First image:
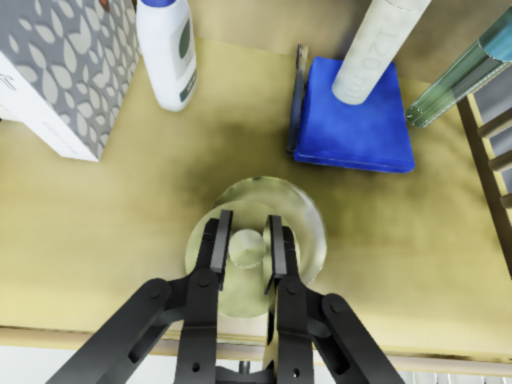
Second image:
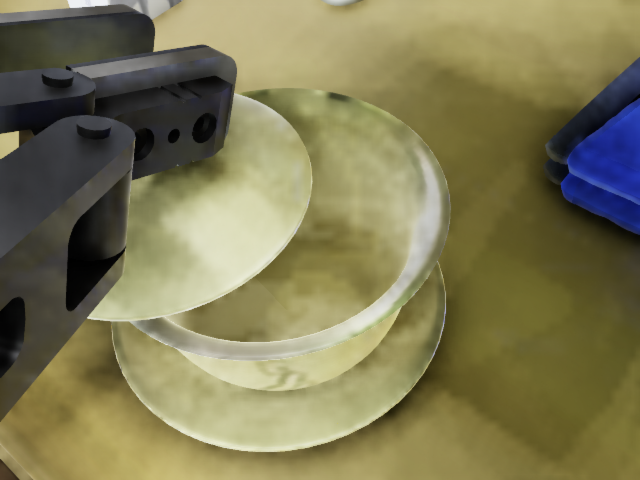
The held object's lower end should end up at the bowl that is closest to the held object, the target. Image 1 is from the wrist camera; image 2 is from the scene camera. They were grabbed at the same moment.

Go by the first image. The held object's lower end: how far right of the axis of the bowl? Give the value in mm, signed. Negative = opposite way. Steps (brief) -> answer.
Bottom at (244, 254), bowl at (267, 232)
Gap along the axis ≈ 9.2 mm
Pushed straight in, it lands at (242, 256)
Its miss has a component of 24.9 px left
Scale that way ≈ 1.4 px/mm
Offset = 24.9 / 1.4 = 17.8 mm
Answer: -17.8

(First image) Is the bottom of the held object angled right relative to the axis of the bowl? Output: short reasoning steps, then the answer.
Bottom at (244, 254)
20 mm back along its center line: (246, 250)
If it were straight, that would be at (247, 249)
The difference has a component of 1.4 px left
At about 1.72 px/mm, that's 1.4 / 1.72 = 0.8 mm
Its top leans asin(0.8 / 20) = 2° that way, so its bottom points right
Answer: Yes

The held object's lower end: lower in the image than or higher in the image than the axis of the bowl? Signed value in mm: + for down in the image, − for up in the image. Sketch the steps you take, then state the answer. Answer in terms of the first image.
Bottom at (244, 254), bowl at (267, 232)
Gap along the axis ≈ 9.2 mm
Pushed straight in, it lands at (242, 256)
Its miss has a component of 25.0 px down in the image
Scale that way ≈ 1.42 px/mm
Offset = 25.0 / 1.42 = 17.6 mm
Answer: 17.6

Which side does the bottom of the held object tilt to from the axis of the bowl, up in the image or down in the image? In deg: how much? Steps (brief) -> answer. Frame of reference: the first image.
Bottom at (244, 254)
20 mm back along its center line: (246, 250)
If it were straight, that would be at (247, 249)
The difference has a component of 0.4 px down in the image
At about 1.75 px/mm, that's 0.4 / 1.75 = 0.2 mm
Its top leans asin(0.2 / 20) = 1° that way, so its bottom points up in the image
Answer: Up, 1°
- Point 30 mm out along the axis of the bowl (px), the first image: (276, 221)
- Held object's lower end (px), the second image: (157, 192)
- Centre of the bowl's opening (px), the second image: (265, 202)
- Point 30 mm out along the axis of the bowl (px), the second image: (249, 110)
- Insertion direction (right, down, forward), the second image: [0.06, 0.64, 0.77]
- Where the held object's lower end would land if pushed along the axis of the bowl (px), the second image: (165, 217)
